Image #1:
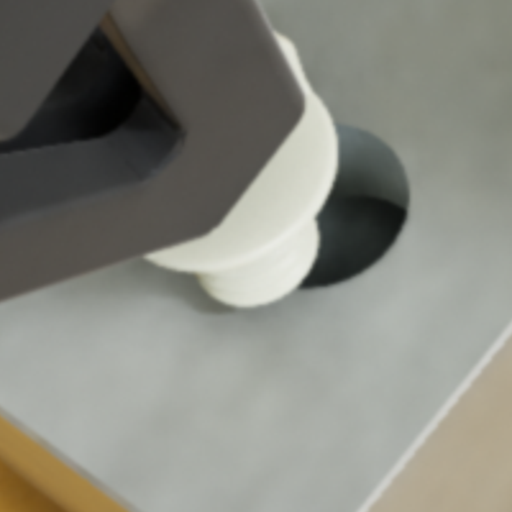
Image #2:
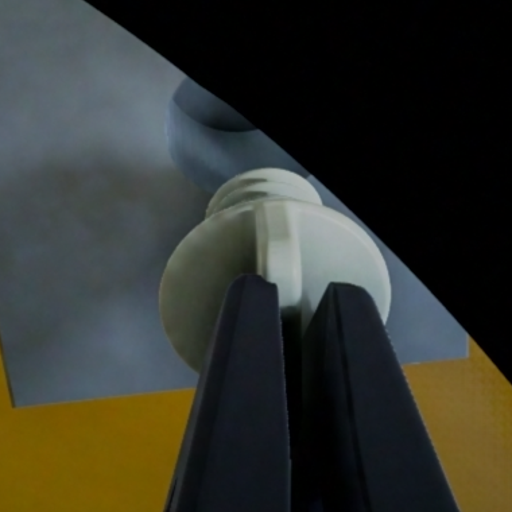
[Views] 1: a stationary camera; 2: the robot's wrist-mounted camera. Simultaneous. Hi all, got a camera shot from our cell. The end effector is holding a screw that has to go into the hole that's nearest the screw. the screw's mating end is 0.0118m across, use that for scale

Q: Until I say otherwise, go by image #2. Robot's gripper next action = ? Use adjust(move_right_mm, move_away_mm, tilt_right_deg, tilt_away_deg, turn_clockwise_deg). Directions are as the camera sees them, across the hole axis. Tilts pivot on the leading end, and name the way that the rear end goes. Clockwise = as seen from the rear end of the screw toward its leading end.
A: adjust(0.0, -7.9, 1, 3, 0)
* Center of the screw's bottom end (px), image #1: (258, 255)
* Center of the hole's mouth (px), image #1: (315, 204)
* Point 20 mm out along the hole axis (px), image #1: (265, 92)
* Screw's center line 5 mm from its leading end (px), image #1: (245, 227)
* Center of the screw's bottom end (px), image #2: (264, 211)
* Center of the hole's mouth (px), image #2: (250, 126)
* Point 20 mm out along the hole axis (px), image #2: (270, 243)
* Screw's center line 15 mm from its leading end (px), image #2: (277, 301)
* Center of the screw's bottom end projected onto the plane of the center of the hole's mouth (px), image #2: (261, 192)
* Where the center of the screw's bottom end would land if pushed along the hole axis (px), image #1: (267, 272)

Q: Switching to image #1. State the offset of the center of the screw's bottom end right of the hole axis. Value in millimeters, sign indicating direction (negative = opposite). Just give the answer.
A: -6.6
